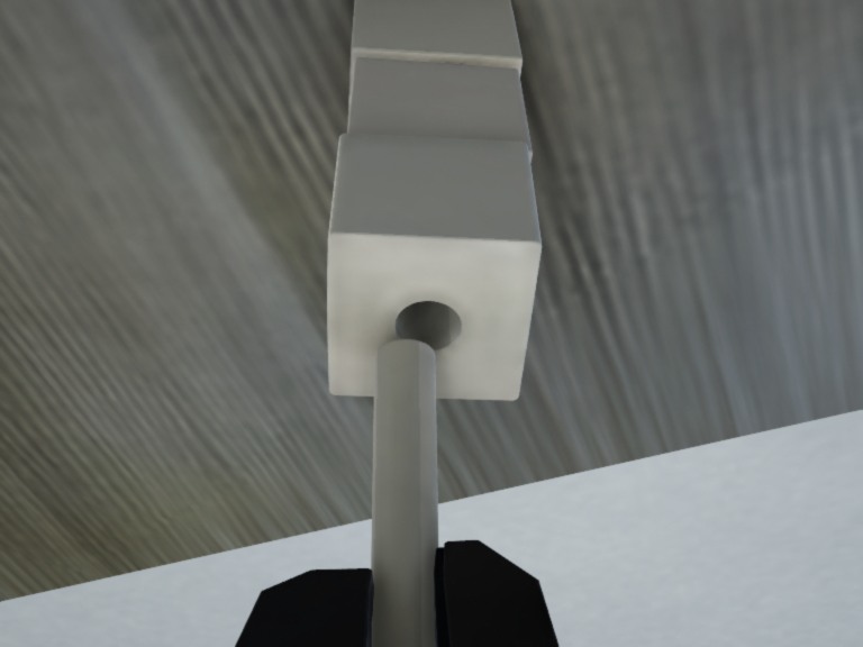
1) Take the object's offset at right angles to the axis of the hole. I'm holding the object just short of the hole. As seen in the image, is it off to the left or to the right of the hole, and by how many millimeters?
To the left, 3.4 mm

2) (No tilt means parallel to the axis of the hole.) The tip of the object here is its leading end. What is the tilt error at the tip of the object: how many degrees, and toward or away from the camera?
17° toward the camera

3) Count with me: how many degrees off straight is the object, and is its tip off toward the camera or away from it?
17 degrees, toward the camera.

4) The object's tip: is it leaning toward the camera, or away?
toward

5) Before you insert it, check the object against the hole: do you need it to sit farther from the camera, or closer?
Closer

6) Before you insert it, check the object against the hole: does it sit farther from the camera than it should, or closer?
Farther

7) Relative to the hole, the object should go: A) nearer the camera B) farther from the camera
A
